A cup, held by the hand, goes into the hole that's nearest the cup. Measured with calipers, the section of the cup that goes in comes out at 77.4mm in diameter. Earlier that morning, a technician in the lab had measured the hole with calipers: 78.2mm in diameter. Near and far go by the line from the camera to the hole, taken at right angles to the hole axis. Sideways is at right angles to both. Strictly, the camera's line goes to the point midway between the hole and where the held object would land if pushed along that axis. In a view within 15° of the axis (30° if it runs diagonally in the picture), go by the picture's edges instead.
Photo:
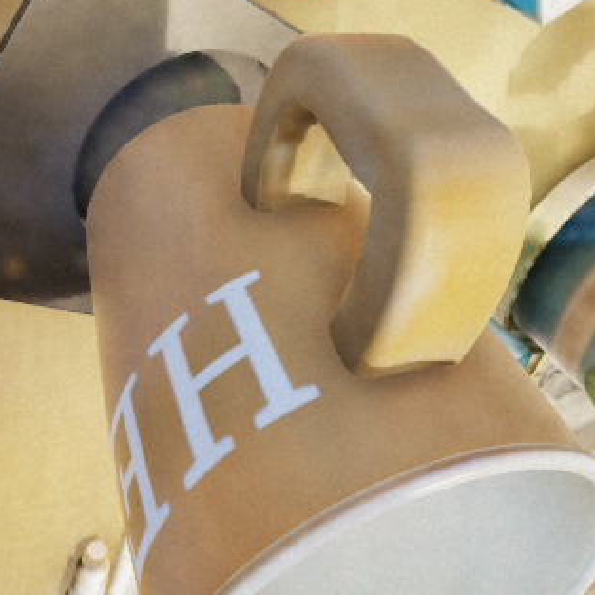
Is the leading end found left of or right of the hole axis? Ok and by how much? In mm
left, 5.2 mm

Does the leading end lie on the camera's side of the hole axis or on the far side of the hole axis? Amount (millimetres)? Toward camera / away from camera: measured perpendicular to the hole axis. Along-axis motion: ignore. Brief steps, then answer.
Leading end at [208, 209], hole at [190, 162]
Gap along the axis ≈ 17.9 mm
Pushed straight in, it lands at [183, 178]
Its miss has a component of 6.9 px away from the camera
Scale that way ≈ 2.26 px/mm
Offset = 6.9 / 2.26 = 3.1 mm
So: far side, 3.1 mm

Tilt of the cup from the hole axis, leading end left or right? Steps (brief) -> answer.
Leading end at [208, 209]
50 mm back along its center line: [262, 321]
If it were straight, that would be at [297, 315]
The difference has a component of 29.7 px left
At about 3.88 px/mm, that's 29.7 / 3.88 = 7.7 mm
Its rear end leans asin(7.7 / 50) = 9° that way, so its leading end points right
So: right

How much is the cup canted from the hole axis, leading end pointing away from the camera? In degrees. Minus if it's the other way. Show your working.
If it were straight, the cup would be seen about 47° from end-on
It's seen about 40° from end-on
Its rear end leans 47 - 40 = 7° towards the camera, so its leading end points away from the camera
So: 7
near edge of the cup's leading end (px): [142, 128]
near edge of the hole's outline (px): [125, 84]
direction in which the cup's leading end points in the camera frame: [-0.32, -0.55, 0.77]
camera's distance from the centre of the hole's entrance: 24.0 cm
